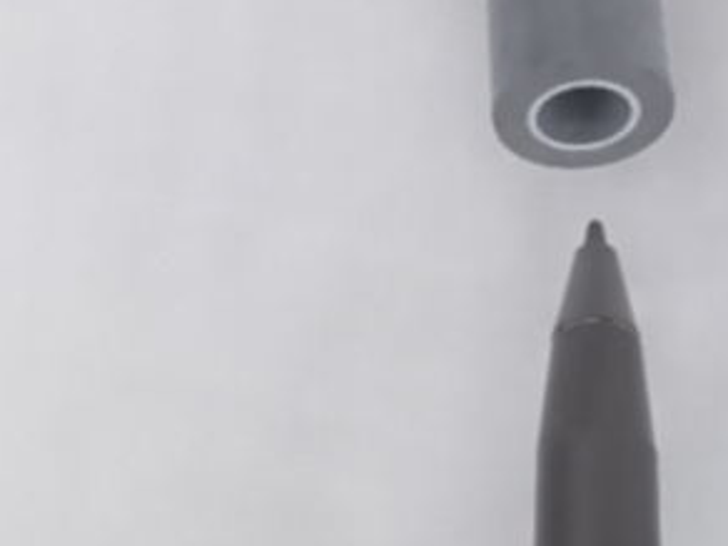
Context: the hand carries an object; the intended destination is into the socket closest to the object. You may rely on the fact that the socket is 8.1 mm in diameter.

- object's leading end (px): (595, 221)
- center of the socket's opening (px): (583, 116)
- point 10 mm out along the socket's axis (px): (593, 220)
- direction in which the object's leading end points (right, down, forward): [0.02, -0.90, 0.43]
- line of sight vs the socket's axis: 55°
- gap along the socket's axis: 11.8 mm
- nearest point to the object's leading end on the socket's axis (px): (594, 239)
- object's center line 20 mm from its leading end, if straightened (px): (615, 454)
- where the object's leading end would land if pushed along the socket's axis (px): (584, 95)

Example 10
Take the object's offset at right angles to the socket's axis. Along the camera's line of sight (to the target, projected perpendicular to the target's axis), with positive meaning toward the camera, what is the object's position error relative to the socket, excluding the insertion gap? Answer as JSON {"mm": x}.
{"mm": 2.8}

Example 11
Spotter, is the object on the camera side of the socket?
Yes

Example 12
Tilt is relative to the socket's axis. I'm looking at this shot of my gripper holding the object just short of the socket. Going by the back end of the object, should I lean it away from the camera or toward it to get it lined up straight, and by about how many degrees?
Away from the camera, 9°

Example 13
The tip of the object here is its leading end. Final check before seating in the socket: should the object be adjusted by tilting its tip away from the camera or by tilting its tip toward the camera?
It should be adjusted by tilting its tip 9° toward the camera.
